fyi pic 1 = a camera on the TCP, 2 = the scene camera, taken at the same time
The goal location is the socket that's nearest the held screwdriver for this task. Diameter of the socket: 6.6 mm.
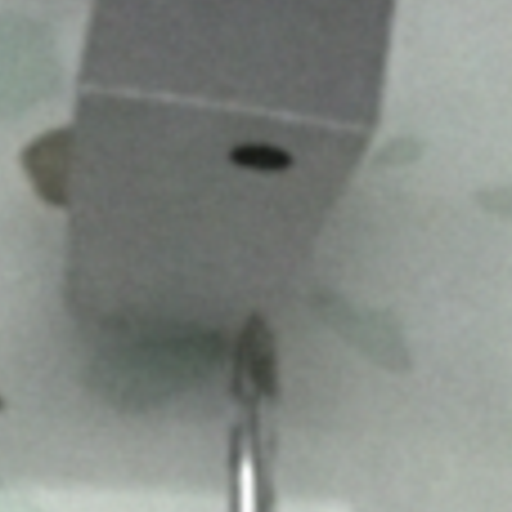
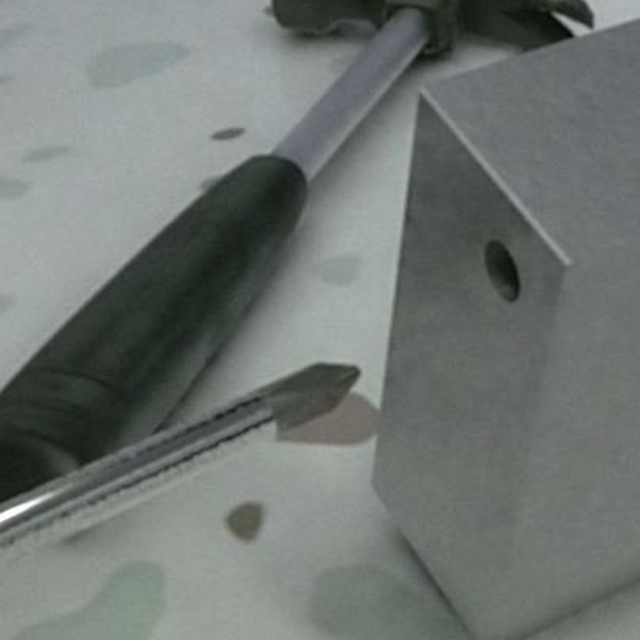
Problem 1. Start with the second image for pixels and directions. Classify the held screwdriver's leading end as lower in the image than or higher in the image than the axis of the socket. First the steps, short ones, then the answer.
Leading end at (358, 371), socket at (502, 271)
Gap along the axis ≈ 16.9 mm
Pushed straight in, it lands at (509, 311)
Its miss has a component of 40.5 px toward the bottom of the picture
Scale that way ≈ 10.2 px/mm
Offset = 40.5 / 10.2 = 4.0 mm
Final answer: Lower
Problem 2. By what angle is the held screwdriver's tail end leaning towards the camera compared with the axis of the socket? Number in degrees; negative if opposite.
5
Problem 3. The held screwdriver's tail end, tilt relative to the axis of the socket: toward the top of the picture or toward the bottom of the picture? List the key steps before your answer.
Leading end at (358, 371)
30 mm back along its center line: (63, 507)
If it were straight, that would be at (48, 491)
The difference has a component of 19.6 px toward the bottom of the picture
At about 11.77 px/mm, that's 19.6 / 11.77 = 1.7 mm
Its tail end leans asin(1.7 / 30) = 3° that way, so its leading end points toward the top of the picture
Final answer: Down
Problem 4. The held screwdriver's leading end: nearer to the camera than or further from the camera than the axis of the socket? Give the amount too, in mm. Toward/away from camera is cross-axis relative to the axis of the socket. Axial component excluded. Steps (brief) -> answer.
The second image: leading end at (358, 371), socket at (502, 271)
The first image: leading end at (256, 312), socket at (260, 158)
Let g be the gap along the axis, d the offset away from the second image's camera, and s the offset downward in the second image
s ≈ 4.0 mm
In the second image it looks 15.8 mm out along the axis: 0.9 g + 0.44 d = 15.8
In the first image it looks 1.9 mm across the axis (right is positive): -0.67 d + 0.74 s = 1.9
Solving: g = 16.8 mm, d = 1.6 mm
Final answer: 1.6 mm further
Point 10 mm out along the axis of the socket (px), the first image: (248, 238)
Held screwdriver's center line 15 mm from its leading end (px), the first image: (253, 444)
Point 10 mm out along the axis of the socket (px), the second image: (413, 304)
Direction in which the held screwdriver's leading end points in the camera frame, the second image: [0.73, -0.29, 0.61]
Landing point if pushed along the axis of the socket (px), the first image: (276, 176)
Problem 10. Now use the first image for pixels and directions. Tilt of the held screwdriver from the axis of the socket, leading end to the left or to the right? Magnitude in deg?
6 degrees left
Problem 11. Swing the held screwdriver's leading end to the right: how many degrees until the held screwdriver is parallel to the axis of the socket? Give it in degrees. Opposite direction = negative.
6
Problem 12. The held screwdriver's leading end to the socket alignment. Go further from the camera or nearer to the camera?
Nearer
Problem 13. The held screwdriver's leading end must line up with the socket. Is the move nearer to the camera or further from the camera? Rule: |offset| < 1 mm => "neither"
Nearer
